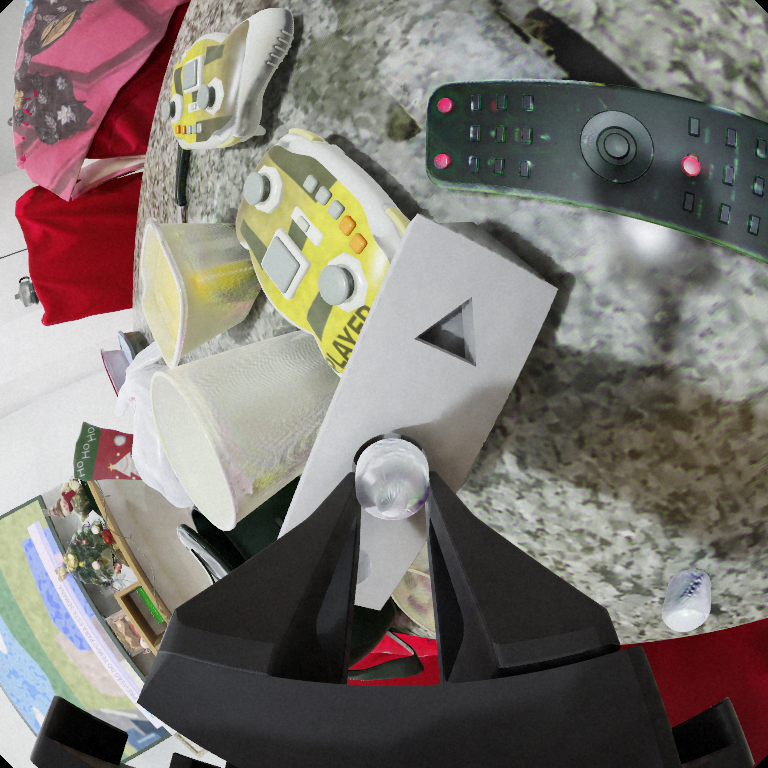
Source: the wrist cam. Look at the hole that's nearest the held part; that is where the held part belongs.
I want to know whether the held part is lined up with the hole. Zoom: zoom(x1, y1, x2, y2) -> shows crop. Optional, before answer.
zoom(310, 370, 460, 520)
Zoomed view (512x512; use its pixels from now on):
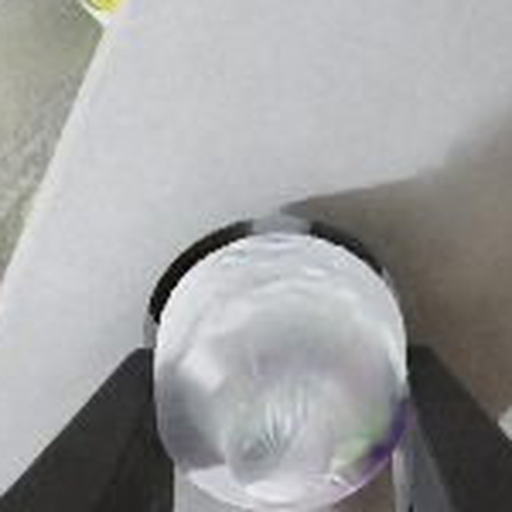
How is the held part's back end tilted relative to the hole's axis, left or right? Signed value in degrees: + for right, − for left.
-6
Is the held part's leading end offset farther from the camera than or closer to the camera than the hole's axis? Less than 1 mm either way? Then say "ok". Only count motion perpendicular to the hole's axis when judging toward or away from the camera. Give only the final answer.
Closer
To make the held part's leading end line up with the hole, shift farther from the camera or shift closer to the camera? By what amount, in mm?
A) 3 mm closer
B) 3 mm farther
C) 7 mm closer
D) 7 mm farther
B
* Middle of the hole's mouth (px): x=273, y=335
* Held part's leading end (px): x=281, y=340
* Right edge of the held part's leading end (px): x=403, y=323
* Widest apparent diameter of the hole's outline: 260 px
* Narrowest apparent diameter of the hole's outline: 224 px
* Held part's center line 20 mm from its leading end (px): x=278, y=459
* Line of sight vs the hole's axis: 29°
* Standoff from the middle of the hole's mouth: 6 mm
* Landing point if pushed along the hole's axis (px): x=276, y=310
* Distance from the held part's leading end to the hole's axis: 3 mm
